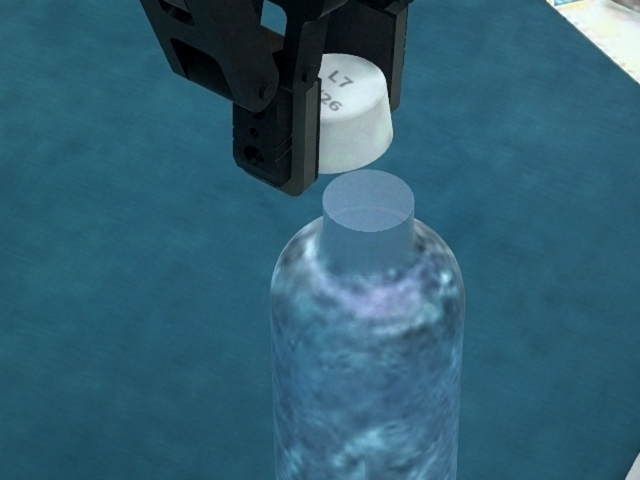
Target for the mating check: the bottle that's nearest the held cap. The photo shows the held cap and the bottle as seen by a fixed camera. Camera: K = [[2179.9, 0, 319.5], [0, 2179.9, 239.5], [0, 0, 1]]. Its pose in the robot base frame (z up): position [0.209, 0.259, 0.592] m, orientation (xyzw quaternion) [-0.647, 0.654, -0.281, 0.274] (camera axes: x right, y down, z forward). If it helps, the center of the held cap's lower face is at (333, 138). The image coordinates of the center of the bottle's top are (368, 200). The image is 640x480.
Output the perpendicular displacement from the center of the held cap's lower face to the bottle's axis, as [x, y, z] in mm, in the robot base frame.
[10.5, -10.3, 0.0]

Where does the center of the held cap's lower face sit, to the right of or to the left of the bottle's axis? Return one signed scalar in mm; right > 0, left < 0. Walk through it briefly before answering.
Bottom at (333, 138), bottle at (368, 200)
Gap along the axis ≈ 32.3 mm
Pushed straight on, it lands at (332, 225)
Its miss has a component of 35.3 px left
Scale that way ≈ 3.56 px/mm
Offset = 35.3 / 3.56 = 9.9 mm
So: -9.9

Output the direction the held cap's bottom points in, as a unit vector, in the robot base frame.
[-0.10, -0.10, -0.99]

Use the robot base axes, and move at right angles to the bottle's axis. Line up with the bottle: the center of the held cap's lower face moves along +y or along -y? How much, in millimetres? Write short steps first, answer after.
Move right ≈ 9.9 mm, along [-0.04, -1.00, 0.00]
Move to the far side ≈ 10.9 mm, along [1.00, -0.04, 0.00]
y: 9.9 × -1.0 + 10.9 × -0.04 = -10.3 mm
So: -y, 10.3 mm

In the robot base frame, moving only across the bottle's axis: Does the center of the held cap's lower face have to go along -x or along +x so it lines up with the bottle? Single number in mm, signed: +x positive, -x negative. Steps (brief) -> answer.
Move right ≈ 9.9 mm, along [-0.04, -1.00, 0.00]
Move to the far side ≈ 10.9 mm, along [1.00, -0.04, 0.00]
x: 9.9 × -0.04 + 10.9 × 1.0 = 10.5 mm
So: 10.5

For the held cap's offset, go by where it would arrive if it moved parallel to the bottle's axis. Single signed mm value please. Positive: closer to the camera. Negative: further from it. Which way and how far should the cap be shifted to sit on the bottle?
-10.9

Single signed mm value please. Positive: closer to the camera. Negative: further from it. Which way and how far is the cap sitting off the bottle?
10.9

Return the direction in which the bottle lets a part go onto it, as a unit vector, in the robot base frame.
[0.00, 0.00, -1.00]

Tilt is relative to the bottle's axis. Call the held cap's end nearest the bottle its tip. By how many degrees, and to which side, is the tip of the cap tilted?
6° to the right

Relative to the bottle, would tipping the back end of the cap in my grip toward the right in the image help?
Yes

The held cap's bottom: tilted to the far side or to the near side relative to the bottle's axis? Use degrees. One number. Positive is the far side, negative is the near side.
-5

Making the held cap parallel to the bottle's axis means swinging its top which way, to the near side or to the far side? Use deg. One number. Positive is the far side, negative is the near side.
-5

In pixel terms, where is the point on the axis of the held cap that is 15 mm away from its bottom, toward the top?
(328, 92)

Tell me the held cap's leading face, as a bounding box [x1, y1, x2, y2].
[274, 104, 393, 174]

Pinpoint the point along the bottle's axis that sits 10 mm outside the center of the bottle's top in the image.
(368, 173)

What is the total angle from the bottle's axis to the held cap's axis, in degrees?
8°
